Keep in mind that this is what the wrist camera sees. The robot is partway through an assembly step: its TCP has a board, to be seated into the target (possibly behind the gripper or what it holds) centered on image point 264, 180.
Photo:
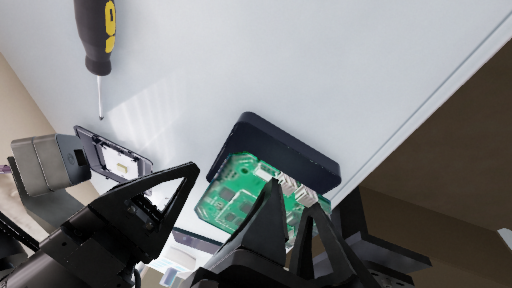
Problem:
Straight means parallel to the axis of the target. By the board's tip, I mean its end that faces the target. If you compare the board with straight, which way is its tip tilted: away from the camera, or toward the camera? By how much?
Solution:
Away from the camera, 11 degrees

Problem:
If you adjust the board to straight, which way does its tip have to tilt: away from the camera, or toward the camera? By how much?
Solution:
Toward the camera, 11 degrees

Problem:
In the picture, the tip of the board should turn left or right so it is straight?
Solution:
right

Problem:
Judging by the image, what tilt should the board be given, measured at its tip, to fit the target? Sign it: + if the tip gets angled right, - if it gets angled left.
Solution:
4°

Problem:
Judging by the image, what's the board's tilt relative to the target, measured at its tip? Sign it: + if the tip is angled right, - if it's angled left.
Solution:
-4°

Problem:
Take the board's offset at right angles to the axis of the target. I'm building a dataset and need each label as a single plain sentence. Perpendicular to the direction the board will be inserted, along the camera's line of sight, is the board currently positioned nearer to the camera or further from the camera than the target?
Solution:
It is positioned further from the camera.

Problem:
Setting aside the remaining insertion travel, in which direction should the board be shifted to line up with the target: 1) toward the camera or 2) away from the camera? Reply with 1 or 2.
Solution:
1
